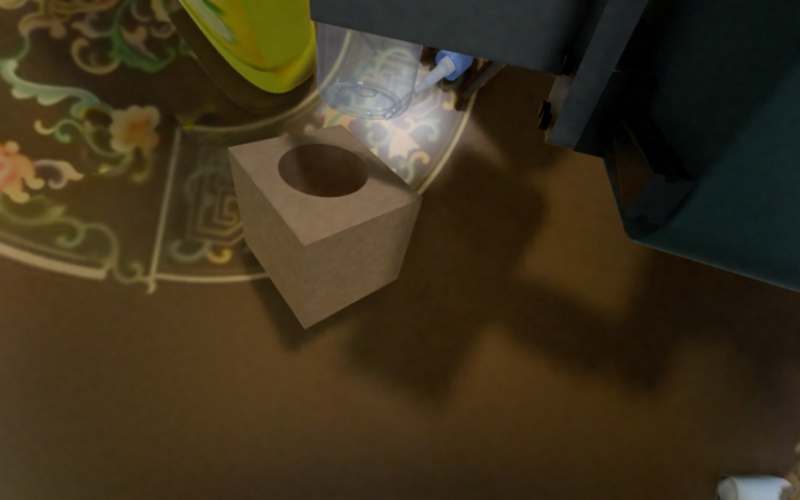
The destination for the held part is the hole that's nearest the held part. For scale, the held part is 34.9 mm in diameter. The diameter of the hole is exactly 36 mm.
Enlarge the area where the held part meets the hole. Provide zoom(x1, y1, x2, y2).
zoom(180, 50, 430, 300)
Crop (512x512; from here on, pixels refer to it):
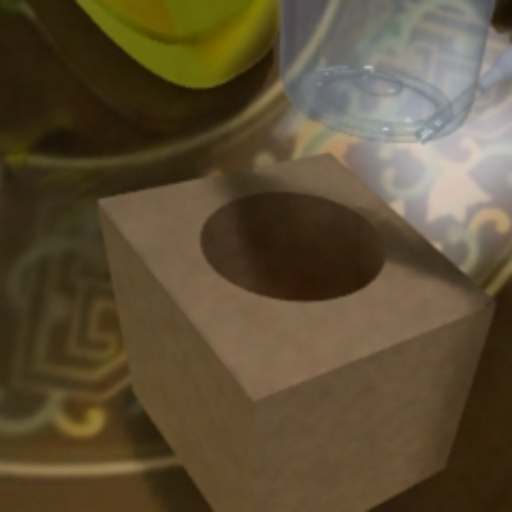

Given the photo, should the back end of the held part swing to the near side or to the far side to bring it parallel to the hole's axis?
near side

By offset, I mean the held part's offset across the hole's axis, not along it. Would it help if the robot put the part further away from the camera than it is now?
No

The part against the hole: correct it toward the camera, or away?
toward the camera

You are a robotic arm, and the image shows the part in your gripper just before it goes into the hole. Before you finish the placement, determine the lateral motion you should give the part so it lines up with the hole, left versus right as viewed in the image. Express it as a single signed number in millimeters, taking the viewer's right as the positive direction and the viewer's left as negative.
-12.9 mm
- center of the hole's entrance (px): [295, 242]
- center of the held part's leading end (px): [376, 104]
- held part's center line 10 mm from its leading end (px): [383, 47]
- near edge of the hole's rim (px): [287, 301]
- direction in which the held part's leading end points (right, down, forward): [-0.18, 0.70, 0.69]
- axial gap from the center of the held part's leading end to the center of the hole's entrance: 26.2 mm
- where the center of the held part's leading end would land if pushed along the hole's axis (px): [361, 225]
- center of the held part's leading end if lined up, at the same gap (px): [301, 116]
